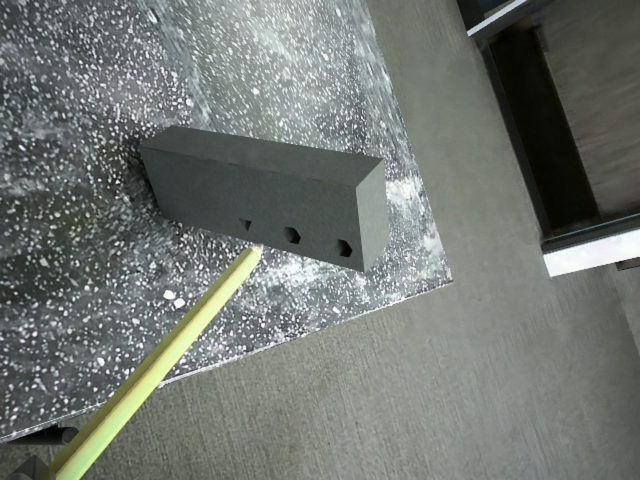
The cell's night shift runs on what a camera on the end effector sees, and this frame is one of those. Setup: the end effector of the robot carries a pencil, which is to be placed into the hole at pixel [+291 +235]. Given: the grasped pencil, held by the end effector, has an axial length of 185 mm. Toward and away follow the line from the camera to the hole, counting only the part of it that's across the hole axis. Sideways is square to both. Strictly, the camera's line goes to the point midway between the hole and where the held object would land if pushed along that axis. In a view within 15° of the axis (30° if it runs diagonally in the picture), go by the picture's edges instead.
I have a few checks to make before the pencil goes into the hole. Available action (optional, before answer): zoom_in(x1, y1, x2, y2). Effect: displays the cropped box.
zoom_in(220, 160, 360, 300)
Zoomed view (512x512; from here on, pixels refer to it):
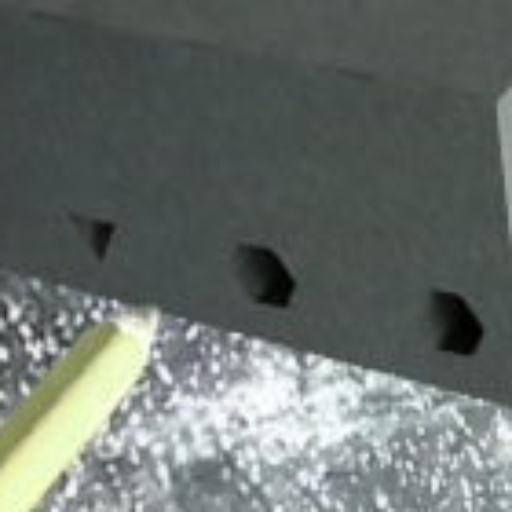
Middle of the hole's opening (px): [262, 275]
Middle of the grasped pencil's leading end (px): [151, 309]
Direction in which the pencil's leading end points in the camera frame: [0.32, -0.46, 0.83]
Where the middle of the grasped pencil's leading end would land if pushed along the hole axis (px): [255, 209]
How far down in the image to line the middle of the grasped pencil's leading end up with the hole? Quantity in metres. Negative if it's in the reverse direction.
0.0066
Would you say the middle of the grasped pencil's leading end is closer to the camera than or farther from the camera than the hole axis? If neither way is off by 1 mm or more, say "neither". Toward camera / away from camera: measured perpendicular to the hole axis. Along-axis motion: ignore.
Closer
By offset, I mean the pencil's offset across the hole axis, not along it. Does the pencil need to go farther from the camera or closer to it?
Farther from the camera, by 8.1 mm.
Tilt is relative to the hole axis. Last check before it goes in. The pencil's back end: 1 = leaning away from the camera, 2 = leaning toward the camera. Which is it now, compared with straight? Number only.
2
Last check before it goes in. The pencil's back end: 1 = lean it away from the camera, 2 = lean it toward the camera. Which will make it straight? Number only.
1
